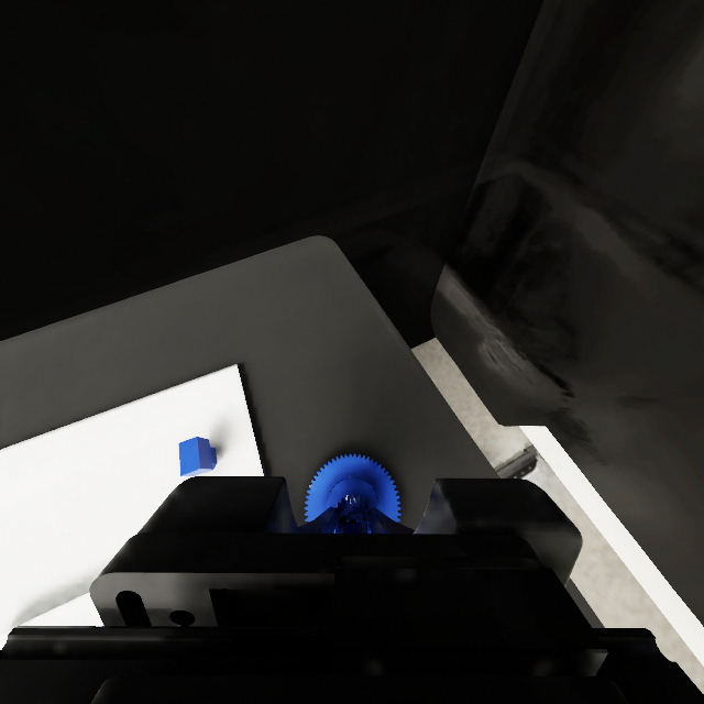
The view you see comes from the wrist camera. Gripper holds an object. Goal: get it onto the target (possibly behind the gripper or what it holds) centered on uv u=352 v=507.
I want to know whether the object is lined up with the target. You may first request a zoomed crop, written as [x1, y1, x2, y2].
[300, 430, 460, 590]
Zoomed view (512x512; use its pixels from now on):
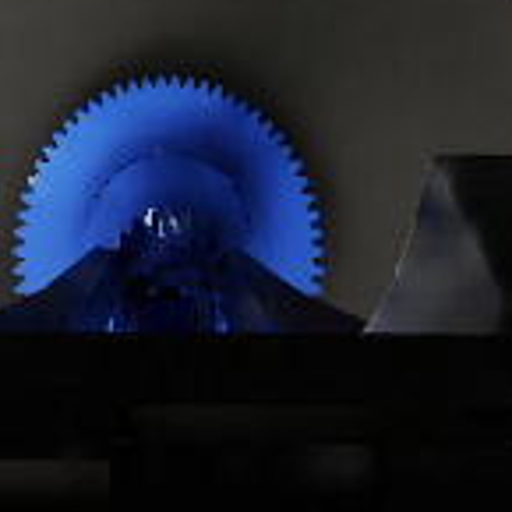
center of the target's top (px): x=168, y=248
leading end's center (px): x=166, y=274
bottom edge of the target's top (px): x=168, y=356
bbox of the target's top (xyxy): [80, 150, 255, 356]
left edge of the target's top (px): x=80, y=248
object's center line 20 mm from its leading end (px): x=167, y=318
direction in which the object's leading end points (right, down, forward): [-0.01, 0.28, 0.96]
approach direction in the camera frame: [0.00, 0.45, 0.89]
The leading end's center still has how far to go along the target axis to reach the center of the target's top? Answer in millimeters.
Hard to tell when looking along the axis: about 0 to 19 mm. A side view would help.
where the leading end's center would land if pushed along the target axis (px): x=166, y=271
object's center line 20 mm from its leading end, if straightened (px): x=166, y=292
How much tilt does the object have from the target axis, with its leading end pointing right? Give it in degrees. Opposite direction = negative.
-0.7
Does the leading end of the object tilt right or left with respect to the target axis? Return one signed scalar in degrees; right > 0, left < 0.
-0.7
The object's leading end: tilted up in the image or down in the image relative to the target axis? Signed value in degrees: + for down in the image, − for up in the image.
-10.1
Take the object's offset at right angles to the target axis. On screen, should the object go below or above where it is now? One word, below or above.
above
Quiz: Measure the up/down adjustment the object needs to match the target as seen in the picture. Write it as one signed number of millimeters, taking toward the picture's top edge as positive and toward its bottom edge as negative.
+4 mm
